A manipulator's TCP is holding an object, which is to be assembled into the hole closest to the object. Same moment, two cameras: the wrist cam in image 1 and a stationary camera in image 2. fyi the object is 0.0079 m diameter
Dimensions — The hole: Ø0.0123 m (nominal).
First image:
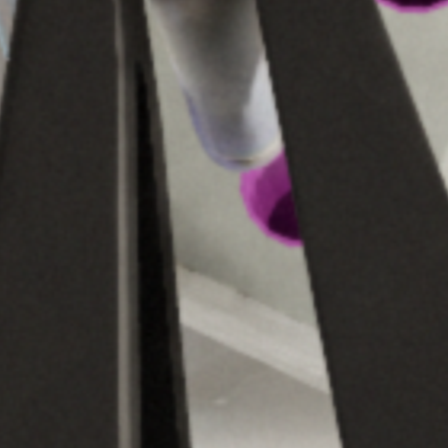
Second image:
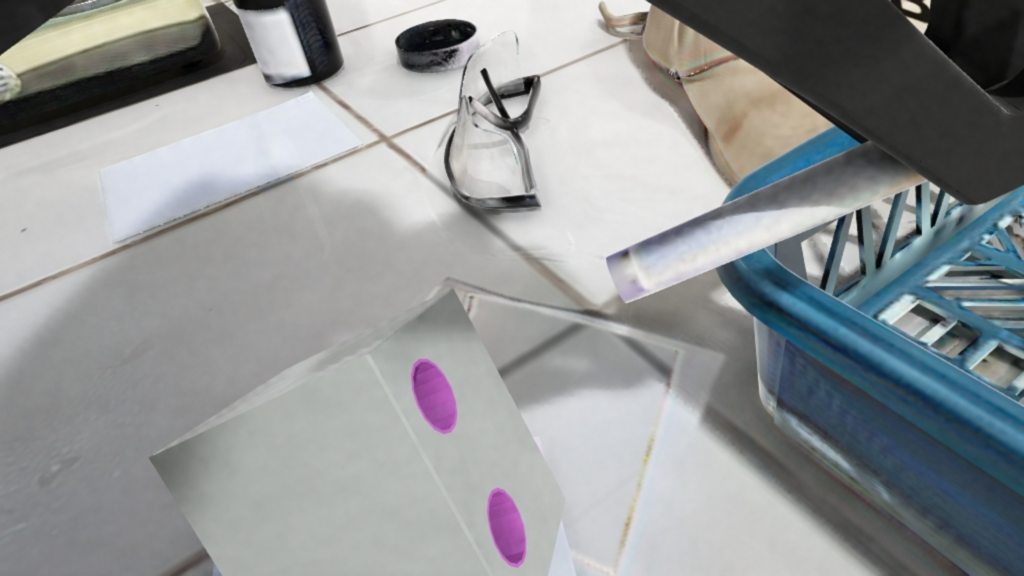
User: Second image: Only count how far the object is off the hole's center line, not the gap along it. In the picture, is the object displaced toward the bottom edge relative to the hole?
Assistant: No
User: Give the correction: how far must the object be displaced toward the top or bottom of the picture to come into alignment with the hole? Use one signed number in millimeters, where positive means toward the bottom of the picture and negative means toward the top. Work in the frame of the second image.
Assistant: +5 mm
